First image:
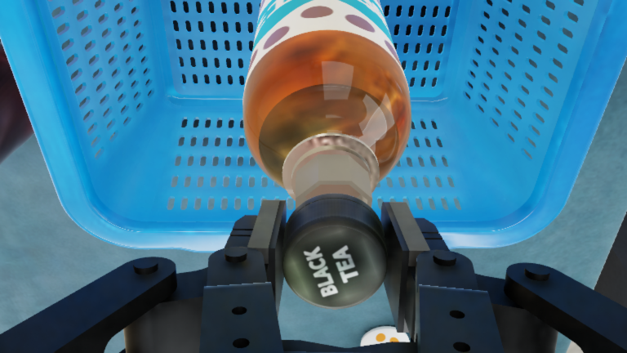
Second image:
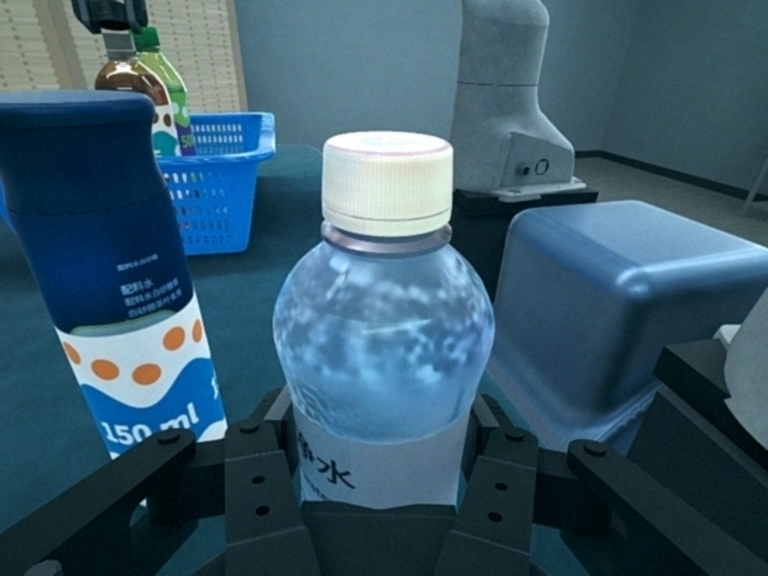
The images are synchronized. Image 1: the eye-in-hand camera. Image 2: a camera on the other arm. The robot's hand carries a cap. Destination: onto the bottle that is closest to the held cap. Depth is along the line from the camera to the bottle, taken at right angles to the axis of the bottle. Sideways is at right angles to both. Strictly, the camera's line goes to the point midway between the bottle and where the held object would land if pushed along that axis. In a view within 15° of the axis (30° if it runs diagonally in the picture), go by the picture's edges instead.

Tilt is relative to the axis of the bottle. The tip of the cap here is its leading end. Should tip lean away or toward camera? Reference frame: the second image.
away
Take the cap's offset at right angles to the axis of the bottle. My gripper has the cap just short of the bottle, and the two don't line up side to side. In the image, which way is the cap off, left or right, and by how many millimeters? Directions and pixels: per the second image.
Left, 1.3 mm
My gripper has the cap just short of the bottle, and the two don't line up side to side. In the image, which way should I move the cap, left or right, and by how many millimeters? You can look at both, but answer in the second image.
Right, 1.3 mm
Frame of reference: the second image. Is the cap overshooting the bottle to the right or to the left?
left
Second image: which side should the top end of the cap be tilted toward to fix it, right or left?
left
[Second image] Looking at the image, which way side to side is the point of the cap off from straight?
Left
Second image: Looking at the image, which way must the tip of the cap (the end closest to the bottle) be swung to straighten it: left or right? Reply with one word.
right
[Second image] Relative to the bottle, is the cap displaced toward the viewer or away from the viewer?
Toward the viewer
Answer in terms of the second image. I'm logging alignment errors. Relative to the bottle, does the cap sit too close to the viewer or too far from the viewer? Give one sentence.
It sits too close to the viewer.
